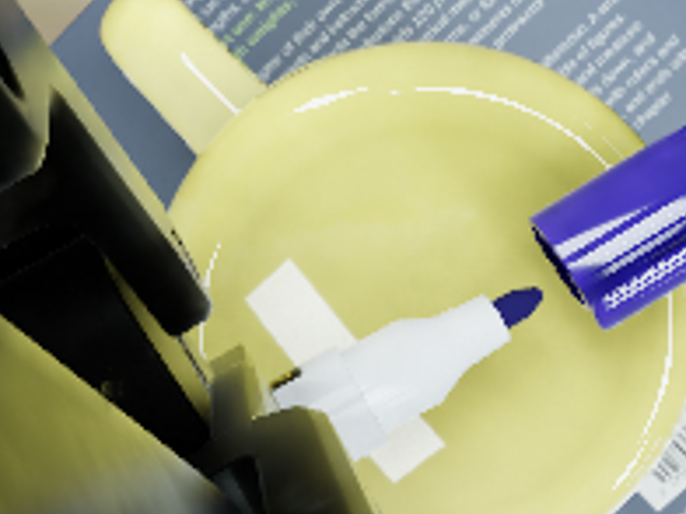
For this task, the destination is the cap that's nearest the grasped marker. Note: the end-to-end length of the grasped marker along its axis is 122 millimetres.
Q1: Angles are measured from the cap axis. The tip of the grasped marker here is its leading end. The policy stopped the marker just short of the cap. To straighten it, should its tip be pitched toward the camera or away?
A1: Its tip should be pitched toward the camera.

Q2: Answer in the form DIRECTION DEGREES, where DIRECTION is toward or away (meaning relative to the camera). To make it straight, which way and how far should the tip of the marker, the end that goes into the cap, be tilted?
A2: toward 9

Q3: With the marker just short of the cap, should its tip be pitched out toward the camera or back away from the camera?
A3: Out toward the camera

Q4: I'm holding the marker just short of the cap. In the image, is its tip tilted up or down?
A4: Down

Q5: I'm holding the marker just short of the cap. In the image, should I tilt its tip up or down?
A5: Up

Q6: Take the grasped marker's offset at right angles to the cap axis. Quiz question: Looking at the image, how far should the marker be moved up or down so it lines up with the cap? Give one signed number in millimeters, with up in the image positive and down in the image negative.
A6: +2 mm
